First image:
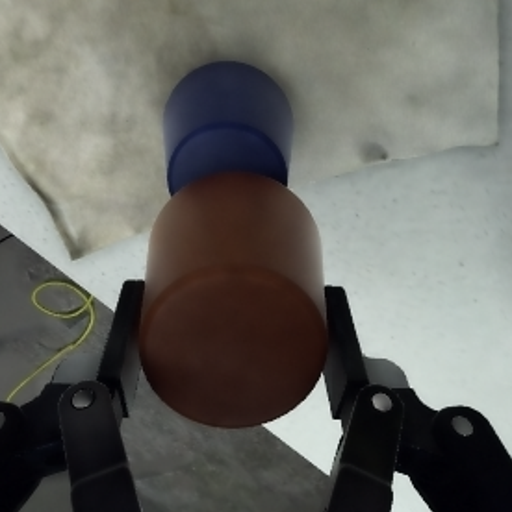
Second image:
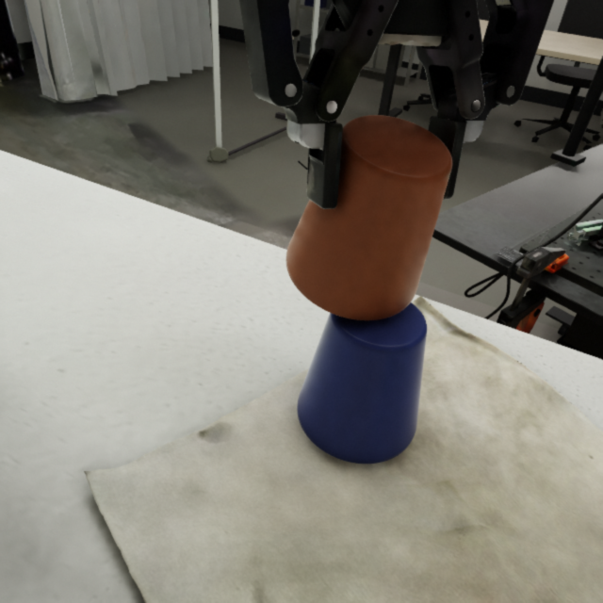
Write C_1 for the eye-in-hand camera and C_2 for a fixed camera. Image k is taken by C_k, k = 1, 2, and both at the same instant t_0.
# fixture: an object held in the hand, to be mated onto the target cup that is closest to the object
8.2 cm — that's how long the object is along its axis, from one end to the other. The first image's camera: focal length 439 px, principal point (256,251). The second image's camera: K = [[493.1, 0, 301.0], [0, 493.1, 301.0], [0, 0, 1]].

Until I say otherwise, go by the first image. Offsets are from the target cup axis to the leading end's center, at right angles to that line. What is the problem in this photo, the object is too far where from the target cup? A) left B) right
B
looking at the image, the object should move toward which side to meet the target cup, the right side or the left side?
the left side
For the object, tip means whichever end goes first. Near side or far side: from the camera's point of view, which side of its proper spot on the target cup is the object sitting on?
Far side
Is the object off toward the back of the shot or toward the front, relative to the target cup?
Toward the back
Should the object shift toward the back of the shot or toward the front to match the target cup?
Toward the front
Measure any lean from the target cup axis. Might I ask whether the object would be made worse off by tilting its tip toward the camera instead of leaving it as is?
No
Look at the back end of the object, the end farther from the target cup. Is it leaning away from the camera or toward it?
Toward it
